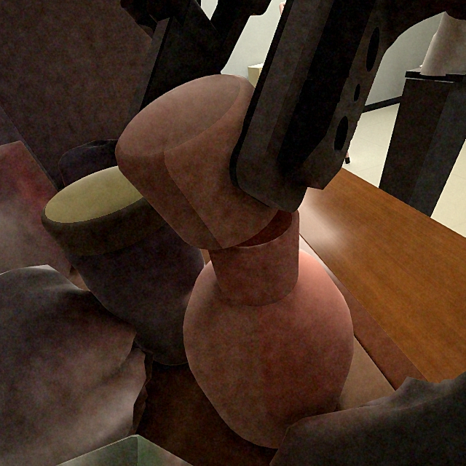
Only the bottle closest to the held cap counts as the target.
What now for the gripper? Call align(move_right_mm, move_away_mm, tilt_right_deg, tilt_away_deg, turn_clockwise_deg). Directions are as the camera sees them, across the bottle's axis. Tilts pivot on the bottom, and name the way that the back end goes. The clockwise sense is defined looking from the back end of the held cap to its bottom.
align(6.0, -1.7, 12, 12, 0)
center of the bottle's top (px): (249,217)
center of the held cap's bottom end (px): (225,200)
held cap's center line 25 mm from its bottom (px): (183,123)
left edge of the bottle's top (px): (200,226)
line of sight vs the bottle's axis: 54°
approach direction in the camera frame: [0.16, 0.76, 0.63]
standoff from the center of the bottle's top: 6.4 mm
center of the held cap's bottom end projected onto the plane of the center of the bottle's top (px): (229,217)
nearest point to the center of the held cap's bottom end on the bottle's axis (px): (246,199)
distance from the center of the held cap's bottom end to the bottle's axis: 6.2 mm
